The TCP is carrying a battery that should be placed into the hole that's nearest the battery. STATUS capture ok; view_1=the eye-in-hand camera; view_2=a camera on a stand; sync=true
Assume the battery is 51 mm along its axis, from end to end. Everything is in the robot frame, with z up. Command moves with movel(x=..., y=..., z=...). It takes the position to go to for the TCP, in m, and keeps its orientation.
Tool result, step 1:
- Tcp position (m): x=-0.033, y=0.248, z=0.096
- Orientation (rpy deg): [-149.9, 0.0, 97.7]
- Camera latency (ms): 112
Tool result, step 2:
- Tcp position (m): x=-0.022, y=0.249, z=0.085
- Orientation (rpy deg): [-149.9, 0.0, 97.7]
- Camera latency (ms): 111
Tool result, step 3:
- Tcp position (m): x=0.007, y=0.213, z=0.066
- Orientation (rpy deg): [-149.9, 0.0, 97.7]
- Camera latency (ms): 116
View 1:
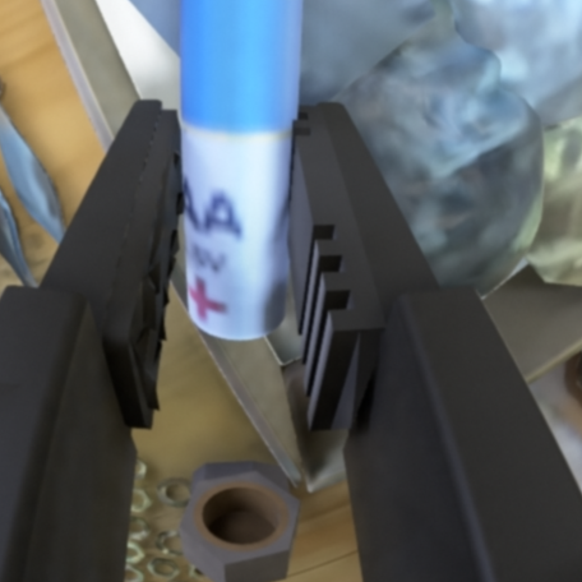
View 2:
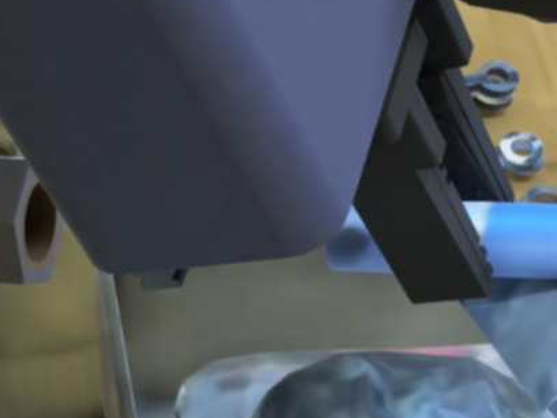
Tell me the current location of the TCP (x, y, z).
x=0.007, y=0.213, z=0.066
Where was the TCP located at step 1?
x=-0.033, y=0.248, z=0.096
